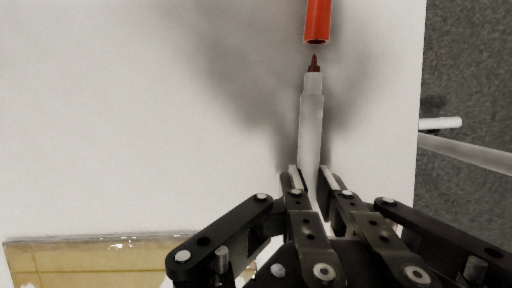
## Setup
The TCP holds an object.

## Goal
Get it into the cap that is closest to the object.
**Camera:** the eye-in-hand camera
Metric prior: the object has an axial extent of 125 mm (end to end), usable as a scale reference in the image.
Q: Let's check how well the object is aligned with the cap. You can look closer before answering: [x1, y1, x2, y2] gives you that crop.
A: [270, 10, 370, 110]
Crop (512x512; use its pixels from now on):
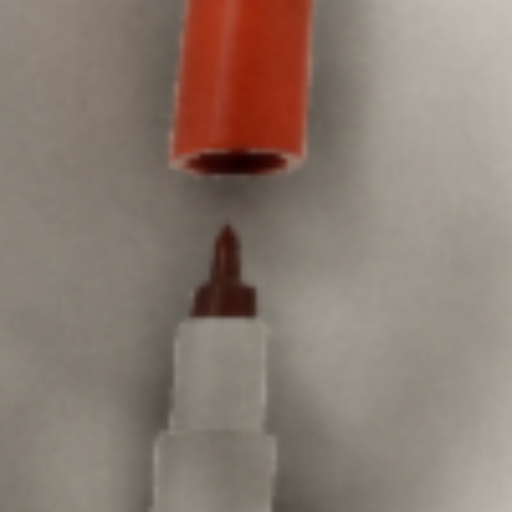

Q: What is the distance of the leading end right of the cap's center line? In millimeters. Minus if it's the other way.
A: -0.3

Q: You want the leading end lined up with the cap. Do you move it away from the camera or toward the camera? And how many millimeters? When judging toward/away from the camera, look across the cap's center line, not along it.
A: Can't tell exactly from this view: somewhere between 9.0 mm toward and 3.0 mm away. I'd look again from closer, or from another side.

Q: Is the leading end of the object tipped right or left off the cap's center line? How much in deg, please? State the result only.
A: 1° left

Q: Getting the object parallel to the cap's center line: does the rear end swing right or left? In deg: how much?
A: 1° left

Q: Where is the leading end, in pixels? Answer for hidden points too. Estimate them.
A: [228, 223]

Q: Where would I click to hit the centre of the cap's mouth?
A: [235, 163]

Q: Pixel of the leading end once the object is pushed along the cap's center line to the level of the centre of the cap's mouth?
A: [233, 163]

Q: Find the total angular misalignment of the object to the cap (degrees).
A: 2
